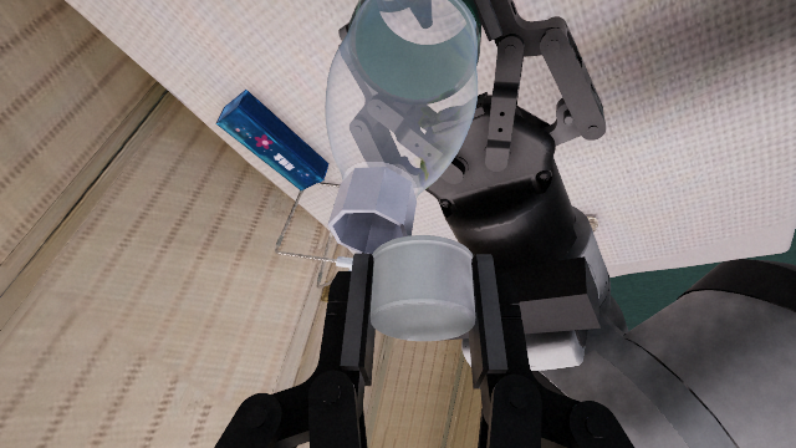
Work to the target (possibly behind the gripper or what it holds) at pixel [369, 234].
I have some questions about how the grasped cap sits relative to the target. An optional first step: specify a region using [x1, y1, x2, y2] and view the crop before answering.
[240, 0, 580, 340]
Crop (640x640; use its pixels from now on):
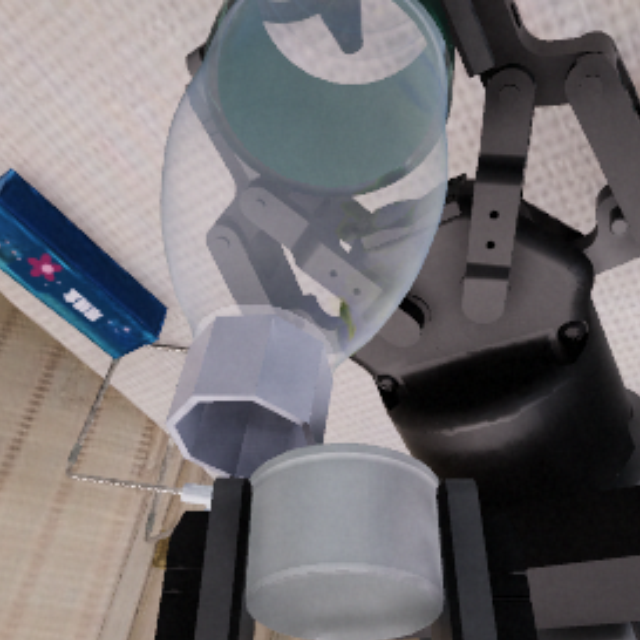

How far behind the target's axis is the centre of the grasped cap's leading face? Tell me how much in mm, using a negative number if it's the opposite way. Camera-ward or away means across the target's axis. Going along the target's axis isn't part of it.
6.5

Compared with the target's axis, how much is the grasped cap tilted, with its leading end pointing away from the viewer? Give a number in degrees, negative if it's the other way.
-1

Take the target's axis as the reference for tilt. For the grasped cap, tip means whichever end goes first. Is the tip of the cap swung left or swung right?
It's swung left.

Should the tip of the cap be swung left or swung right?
It should be swung right.

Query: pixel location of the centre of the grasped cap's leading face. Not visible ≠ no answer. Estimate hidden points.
(343, 494)

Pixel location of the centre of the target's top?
(243, 442)

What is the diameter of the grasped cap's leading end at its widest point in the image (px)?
195 px

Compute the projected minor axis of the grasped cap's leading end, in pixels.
95 px

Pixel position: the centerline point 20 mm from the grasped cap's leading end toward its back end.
(343, 602)

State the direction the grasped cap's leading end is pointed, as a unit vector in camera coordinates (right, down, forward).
[0.03, -0.82, 0.56]

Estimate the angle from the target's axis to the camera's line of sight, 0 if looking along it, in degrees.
57°

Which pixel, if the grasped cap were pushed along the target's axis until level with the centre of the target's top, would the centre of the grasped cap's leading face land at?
(345, 481)
